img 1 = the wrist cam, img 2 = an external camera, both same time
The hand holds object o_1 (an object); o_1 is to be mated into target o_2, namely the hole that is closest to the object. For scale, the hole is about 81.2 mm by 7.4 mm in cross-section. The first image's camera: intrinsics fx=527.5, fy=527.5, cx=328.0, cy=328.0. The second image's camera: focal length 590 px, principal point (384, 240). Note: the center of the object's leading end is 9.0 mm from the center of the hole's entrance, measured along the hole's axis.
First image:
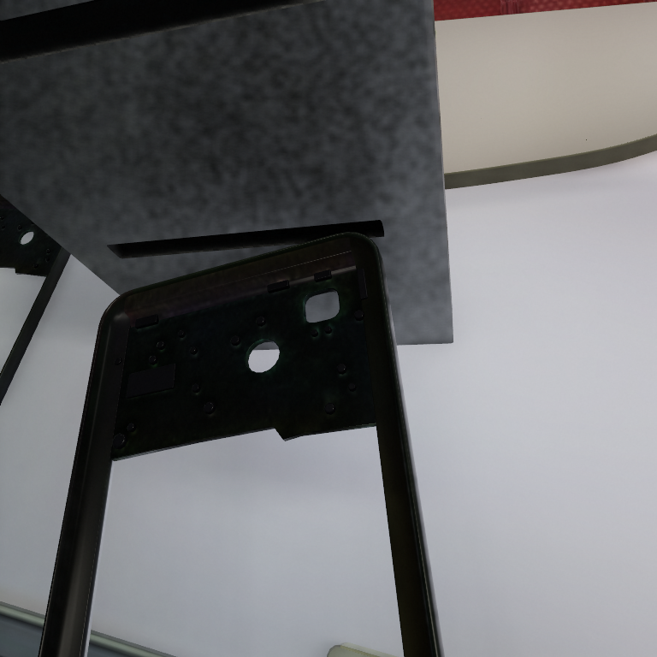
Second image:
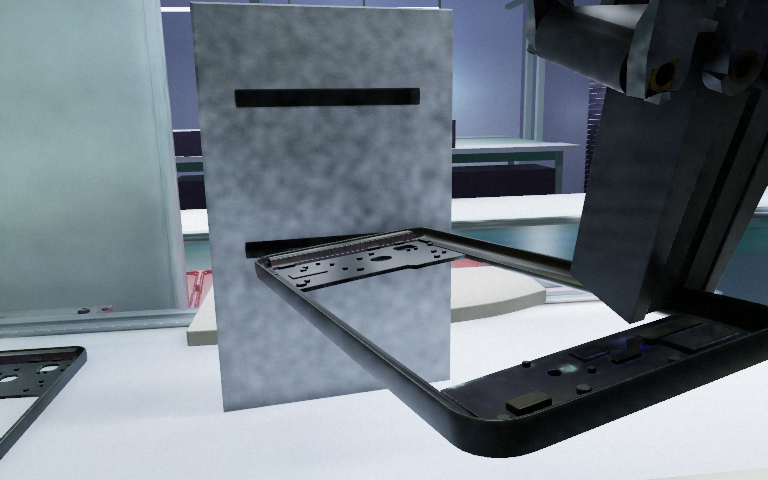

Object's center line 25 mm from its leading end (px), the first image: (233, 348)
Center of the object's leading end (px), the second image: (340, 247)
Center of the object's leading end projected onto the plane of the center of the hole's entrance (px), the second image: (336, 243)
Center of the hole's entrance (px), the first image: (239, 240)
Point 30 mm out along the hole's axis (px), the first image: (223, 338)
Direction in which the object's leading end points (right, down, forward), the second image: [-0.41, -0.13, 0.90]

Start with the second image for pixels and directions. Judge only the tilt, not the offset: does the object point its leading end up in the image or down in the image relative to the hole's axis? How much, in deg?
4° down
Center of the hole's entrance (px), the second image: (336, 243)
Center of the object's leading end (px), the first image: (235, 268)

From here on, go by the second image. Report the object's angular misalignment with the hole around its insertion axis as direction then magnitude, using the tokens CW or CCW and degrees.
CCW 5

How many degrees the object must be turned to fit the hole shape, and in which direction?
5° clockwise
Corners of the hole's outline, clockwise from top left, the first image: (105, 245), (381, 219), (385, 236), (120, 258)

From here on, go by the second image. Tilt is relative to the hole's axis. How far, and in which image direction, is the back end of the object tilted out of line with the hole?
9° to the right

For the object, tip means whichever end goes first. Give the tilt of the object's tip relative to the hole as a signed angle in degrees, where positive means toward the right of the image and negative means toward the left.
-9°
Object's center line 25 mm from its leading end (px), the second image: (361, 256)
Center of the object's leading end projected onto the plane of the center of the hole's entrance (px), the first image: (239, 240)

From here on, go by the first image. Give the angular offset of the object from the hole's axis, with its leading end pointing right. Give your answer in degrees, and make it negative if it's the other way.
-6

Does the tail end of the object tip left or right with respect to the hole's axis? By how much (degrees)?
6° right
